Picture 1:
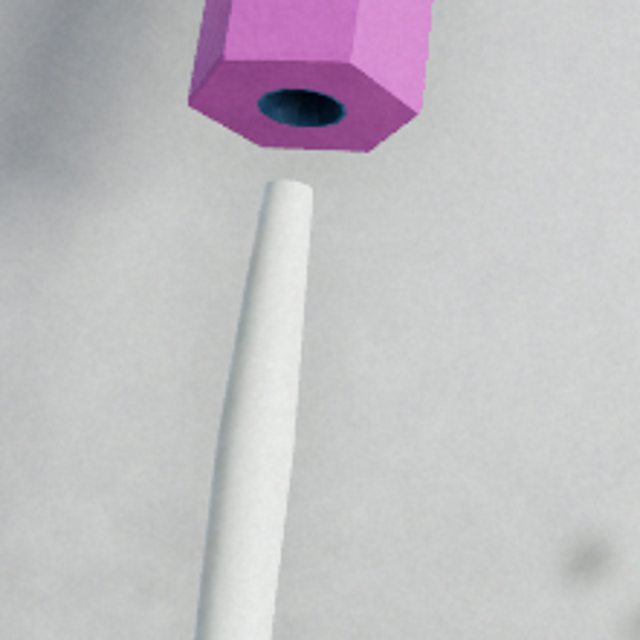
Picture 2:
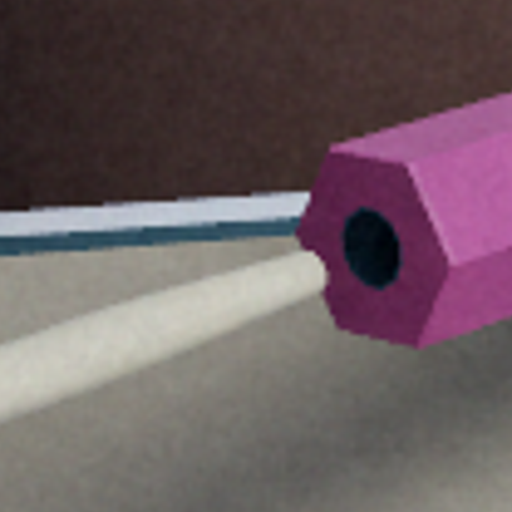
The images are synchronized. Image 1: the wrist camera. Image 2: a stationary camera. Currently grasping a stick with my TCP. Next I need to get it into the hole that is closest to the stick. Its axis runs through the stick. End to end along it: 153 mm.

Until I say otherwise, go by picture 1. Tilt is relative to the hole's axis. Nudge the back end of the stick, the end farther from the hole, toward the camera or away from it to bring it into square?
Toward the camera
